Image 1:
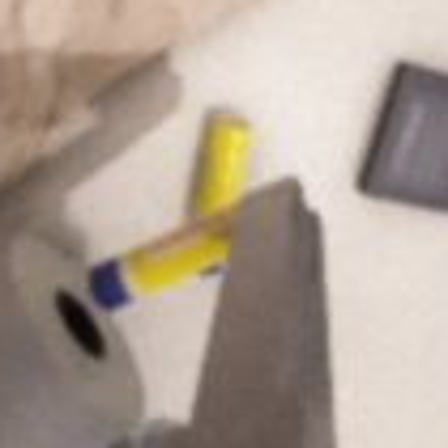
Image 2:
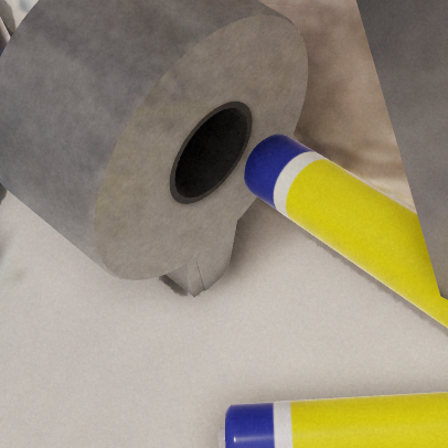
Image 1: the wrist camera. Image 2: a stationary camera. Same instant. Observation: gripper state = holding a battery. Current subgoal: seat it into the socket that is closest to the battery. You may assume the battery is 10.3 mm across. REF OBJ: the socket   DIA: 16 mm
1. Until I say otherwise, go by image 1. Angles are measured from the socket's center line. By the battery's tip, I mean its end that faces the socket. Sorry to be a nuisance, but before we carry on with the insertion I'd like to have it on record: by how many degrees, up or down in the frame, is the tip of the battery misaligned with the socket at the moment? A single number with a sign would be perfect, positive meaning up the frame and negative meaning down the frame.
+13°
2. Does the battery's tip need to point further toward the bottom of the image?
Yes
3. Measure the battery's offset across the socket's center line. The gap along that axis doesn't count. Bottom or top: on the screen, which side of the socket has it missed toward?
top
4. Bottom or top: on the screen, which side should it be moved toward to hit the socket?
bottom
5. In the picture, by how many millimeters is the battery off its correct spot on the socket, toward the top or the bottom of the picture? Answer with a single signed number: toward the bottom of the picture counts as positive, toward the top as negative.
-3.6 mm
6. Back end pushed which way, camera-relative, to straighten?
Away from the camera.
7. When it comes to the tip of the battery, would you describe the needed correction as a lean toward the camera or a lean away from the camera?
Toward
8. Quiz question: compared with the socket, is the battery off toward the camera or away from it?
Toward it
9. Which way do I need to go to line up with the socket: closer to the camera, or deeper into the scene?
Deeper into the scene.
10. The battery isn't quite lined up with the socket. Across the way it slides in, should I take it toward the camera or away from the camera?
away
